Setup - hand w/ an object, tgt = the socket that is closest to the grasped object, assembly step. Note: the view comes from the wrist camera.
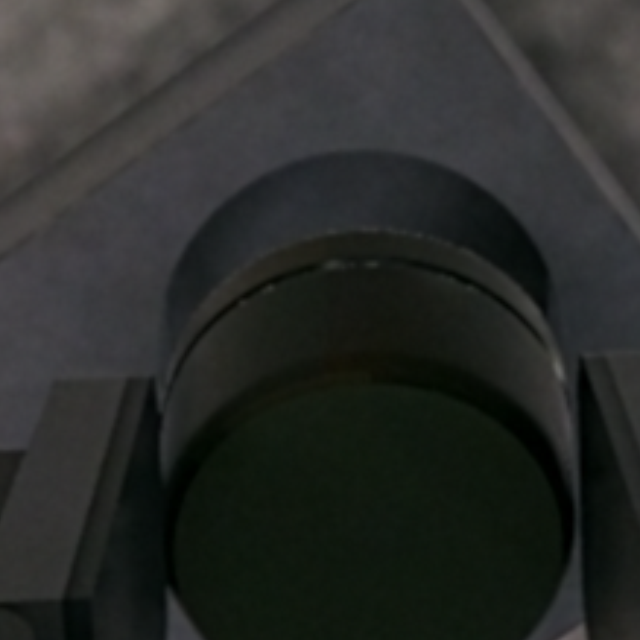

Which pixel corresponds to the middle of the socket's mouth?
x=360, y=345

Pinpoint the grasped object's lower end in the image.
x=366, y=402

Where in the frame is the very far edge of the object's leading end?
x=377, y=567

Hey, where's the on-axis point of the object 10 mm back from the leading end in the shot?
x=367, y=479

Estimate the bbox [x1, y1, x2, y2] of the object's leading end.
[165, 226, 564, 567]

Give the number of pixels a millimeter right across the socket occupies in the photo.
11.3

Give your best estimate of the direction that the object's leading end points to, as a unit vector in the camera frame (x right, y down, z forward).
[-0.06, -0.34, 0.94]

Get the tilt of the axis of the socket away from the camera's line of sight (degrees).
22

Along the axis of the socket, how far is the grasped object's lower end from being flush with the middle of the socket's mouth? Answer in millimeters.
20.1 mm

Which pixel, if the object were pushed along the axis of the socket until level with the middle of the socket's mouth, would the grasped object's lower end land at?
x=360, y=310

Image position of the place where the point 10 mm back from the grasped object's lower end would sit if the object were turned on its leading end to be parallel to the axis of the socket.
x=369, y=456

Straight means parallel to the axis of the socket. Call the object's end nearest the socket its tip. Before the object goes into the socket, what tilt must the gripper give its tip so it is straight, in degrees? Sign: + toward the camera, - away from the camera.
-11°

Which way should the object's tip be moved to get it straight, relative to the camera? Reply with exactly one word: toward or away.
away

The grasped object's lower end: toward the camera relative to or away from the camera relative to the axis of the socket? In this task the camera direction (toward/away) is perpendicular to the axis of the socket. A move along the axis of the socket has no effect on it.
toward

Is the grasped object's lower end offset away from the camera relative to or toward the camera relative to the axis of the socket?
toward

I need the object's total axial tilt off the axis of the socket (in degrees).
11
